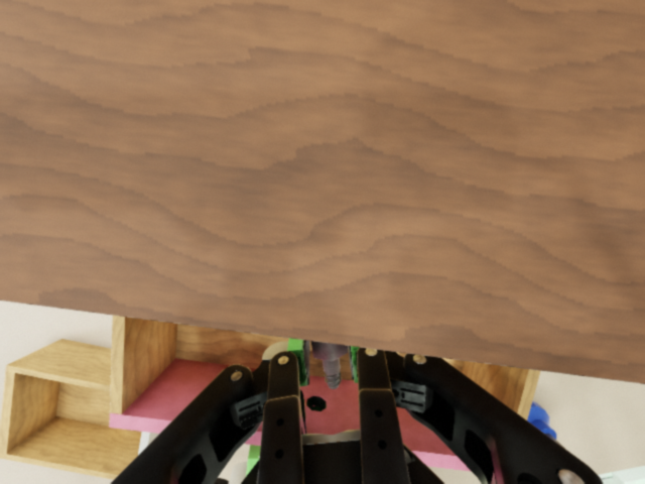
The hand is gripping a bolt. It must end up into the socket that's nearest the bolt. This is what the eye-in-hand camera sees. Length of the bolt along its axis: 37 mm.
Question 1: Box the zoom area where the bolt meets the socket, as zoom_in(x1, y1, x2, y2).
zoom_in(260, 320, 380, 440)
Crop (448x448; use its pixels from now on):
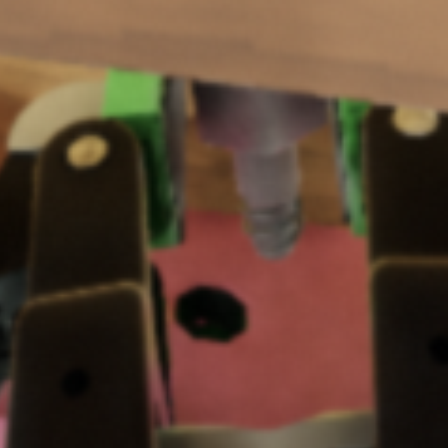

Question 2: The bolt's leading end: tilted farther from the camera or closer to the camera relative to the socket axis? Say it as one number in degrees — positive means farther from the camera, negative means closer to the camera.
+2.7

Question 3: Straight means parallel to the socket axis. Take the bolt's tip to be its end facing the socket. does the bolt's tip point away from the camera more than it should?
yes

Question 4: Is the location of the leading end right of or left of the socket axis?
Right

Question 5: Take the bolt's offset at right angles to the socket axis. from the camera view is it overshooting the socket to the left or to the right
to the right

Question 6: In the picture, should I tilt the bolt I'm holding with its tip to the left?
Yes

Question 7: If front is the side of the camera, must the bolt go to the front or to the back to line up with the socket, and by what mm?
To the front, 4 mm.
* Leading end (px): (275, 249)
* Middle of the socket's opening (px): (211, 308)
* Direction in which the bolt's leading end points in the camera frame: [0.11, 0.98, 0.16]
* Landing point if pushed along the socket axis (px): (267, 300)
